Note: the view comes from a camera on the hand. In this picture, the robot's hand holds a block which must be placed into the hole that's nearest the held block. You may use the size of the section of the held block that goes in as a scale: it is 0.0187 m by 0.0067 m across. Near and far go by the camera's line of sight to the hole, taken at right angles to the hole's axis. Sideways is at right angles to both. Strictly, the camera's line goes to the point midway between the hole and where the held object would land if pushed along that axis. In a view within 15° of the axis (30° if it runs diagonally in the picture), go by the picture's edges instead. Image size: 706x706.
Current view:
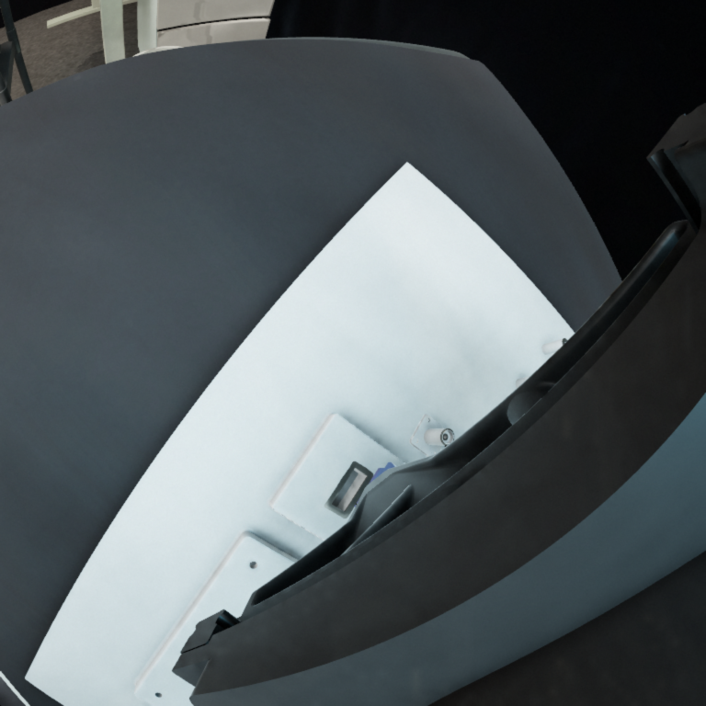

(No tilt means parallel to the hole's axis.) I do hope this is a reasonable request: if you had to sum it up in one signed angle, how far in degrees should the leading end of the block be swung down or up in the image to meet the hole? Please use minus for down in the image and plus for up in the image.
+6°

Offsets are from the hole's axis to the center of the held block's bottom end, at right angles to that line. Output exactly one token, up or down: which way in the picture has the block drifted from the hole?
up

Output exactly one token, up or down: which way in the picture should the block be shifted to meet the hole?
down

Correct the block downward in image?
Yes

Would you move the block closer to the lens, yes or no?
Yes

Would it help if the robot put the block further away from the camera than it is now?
No
